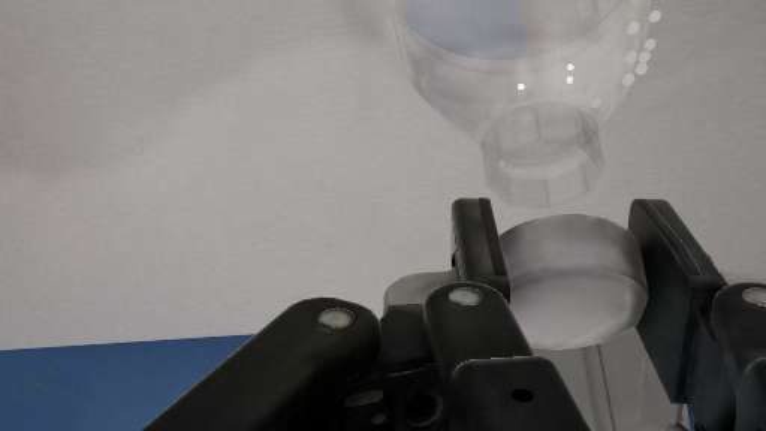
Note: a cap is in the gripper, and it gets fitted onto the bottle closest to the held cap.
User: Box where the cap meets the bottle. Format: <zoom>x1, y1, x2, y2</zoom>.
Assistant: <zoom>440, 60, 730, 350</zoom>
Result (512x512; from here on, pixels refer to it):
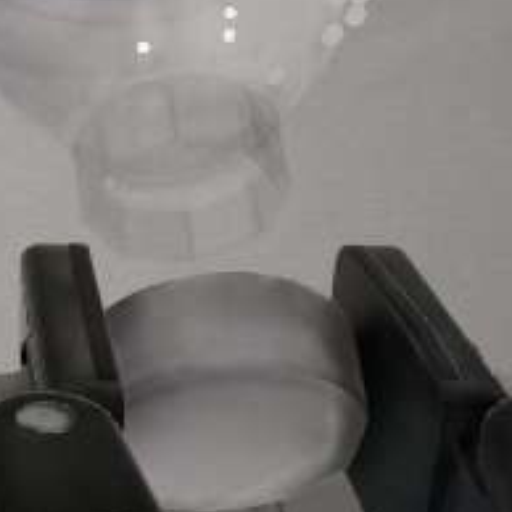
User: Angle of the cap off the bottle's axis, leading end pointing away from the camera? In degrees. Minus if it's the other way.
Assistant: 1.0
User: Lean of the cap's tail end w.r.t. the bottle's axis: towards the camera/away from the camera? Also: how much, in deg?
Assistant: 1.0° towards
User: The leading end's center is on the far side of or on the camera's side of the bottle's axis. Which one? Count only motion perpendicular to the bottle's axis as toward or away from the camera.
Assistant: Camera's side
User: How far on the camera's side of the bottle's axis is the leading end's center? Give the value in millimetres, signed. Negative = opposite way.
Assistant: 2.6
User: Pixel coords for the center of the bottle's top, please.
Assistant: (185, 204)
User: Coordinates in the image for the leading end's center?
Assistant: (211, 349)
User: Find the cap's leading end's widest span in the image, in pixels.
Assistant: 282
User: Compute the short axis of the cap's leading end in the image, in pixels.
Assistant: 152
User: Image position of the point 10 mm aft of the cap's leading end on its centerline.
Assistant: (221, 430)
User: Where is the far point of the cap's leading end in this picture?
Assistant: (221, 419)
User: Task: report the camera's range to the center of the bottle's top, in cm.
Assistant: 18.5 cm
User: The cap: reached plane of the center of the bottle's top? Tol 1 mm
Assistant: No
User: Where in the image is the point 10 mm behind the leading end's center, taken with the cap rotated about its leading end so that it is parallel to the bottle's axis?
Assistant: (223, 430)
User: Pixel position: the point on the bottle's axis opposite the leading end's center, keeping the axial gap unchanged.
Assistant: (210, 362)
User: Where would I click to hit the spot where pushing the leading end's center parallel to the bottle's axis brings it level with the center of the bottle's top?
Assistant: (185, 190)
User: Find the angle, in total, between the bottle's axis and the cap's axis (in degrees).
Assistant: 1.6
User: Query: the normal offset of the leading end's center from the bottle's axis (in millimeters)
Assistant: 2.6
